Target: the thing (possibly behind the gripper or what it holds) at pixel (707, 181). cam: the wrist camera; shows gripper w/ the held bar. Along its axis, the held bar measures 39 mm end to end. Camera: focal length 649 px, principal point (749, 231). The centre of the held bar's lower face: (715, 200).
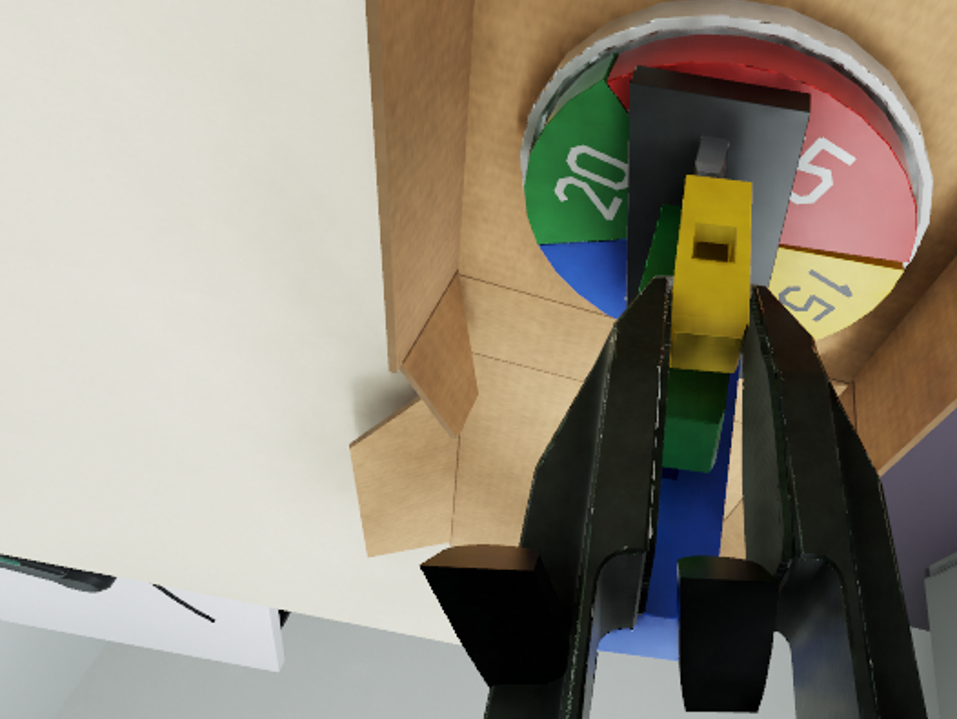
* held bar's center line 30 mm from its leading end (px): (707, 313)
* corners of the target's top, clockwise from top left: (695, 168), (722, 173), (719, 193), (693, 189)
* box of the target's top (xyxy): [693, 168, 722, 193]
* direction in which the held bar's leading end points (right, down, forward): [0.02, -0.74, 0.68]
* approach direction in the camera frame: [0.08, -0.68, 0.73]
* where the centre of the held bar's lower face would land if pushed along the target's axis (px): (717, 193)
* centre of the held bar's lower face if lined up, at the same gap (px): (706, 188)

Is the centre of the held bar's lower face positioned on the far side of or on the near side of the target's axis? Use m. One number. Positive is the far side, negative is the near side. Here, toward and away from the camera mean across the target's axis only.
0.0029

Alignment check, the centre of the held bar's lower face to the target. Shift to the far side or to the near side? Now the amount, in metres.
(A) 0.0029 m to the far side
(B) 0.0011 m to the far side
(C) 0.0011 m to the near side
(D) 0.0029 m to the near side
D

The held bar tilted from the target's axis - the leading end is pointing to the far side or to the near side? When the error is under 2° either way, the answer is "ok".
near side

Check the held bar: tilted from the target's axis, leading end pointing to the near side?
yes

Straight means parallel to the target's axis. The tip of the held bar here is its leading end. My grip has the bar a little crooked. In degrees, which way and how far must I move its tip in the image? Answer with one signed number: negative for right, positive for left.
-4°
